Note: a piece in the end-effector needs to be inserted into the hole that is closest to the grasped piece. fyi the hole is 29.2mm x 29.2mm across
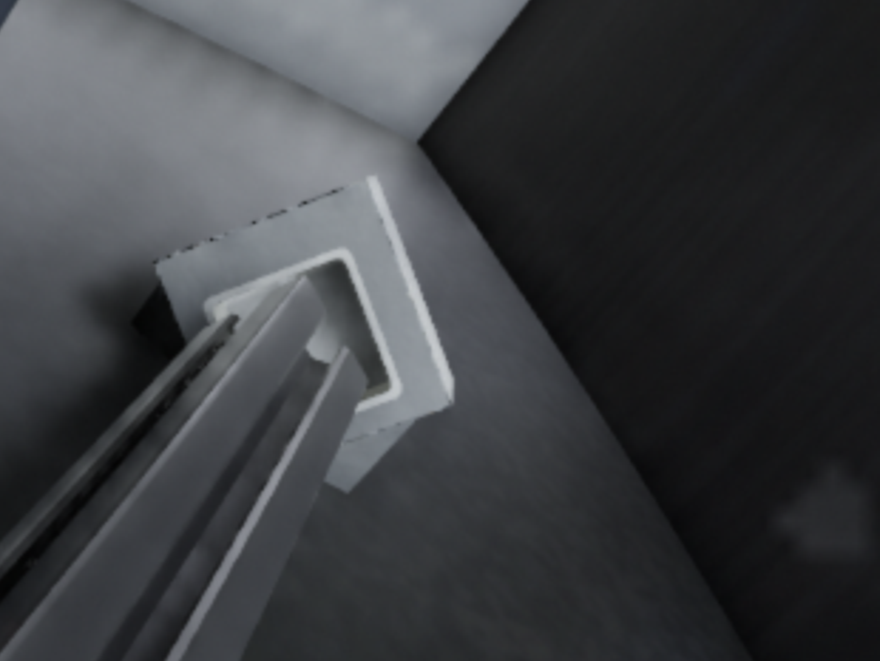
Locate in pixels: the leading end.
x=283, y=358

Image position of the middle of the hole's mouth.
x=302, y=347

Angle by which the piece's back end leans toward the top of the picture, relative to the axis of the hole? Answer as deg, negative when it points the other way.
-8

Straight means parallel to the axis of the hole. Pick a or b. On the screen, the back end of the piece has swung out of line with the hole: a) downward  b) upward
a

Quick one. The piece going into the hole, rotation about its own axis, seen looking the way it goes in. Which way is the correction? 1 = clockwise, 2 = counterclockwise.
1

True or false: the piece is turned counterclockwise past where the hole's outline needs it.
True

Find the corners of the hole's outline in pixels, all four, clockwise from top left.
x=210, y=305, x=343, y=255, x=394, y=389, x=262, y=436

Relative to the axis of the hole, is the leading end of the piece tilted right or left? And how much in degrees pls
Right, 4°

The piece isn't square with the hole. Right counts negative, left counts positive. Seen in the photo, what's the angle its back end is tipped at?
4°

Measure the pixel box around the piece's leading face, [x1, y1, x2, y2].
[197, 272, 371, 438]

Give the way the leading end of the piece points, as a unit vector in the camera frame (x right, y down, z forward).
[0.29, -0.28, 0.92]

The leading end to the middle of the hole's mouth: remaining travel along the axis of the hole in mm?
Can't tell exactly when looking along the axis: roughly 4 to 30 mm. A look from the side would help.

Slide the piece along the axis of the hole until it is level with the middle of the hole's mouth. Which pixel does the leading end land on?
x=293, y=346
